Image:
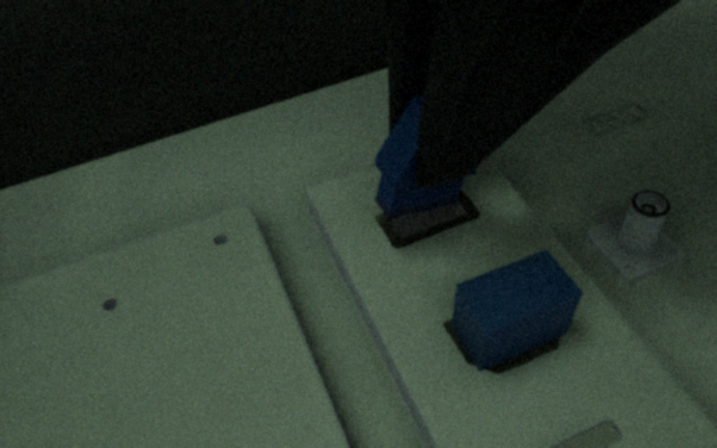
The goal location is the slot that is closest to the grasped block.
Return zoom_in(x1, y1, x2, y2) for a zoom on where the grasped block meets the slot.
zoom_in(310, 100, 520, 310)
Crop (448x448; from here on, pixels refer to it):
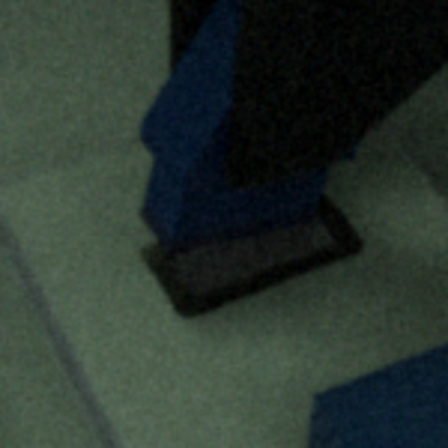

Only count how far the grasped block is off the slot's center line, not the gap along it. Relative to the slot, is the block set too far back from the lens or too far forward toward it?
Too far forward toward the lens, 7 mm.

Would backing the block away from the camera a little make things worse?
No

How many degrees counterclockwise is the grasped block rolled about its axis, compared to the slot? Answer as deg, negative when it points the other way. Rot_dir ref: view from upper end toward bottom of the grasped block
3.8

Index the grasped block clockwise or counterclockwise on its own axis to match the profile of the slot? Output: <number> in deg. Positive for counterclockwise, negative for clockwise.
-3.8

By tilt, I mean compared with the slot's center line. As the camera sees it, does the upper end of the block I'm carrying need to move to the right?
No

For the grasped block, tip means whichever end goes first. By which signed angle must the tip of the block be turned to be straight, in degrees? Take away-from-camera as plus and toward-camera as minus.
+9.2°

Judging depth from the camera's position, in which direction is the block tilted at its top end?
Away from the camera's position

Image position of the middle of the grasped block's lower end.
(227, 219)

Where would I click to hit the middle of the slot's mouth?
(252, 249)

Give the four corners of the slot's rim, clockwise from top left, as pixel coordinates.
(165, 255), (309, 202), (340, 242), (192, 298)

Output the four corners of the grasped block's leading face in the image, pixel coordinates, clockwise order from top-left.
(139, 215), (281, 187), (312, 223), (168, 254)

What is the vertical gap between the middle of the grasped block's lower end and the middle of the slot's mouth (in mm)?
13

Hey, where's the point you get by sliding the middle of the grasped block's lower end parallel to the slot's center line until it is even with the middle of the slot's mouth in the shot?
(228, 296)
